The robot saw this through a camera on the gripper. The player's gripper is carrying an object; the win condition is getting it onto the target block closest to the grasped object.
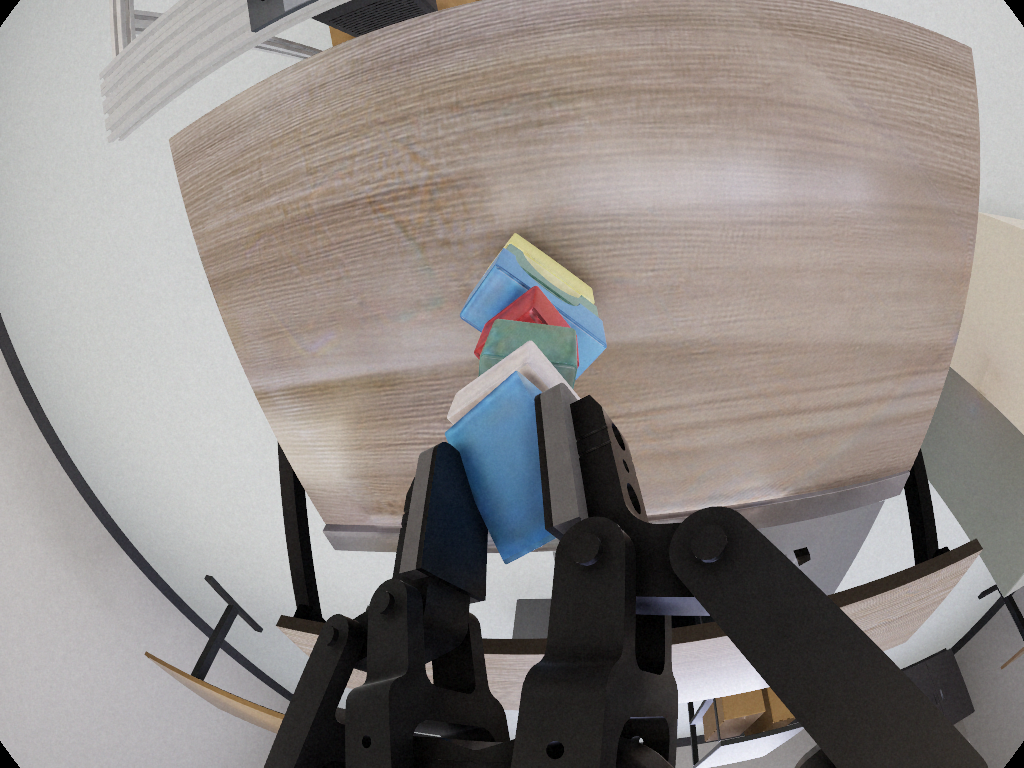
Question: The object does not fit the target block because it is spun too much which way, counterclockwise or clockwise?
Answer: counterclockwise
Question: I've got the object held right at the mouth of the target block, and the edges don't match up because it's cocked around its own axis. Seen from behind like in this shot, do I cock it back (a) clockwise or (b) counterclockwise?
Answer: a
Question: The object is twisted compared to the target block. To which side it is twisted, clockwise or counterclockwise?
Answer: Counterclockwise
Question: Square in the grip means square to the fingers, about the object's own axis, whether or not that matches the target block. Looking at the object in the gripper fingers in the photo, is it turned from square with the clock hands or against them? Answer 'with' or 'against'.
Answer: against
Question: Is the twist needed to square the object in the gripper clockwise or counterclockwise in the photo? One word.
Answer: clockwise
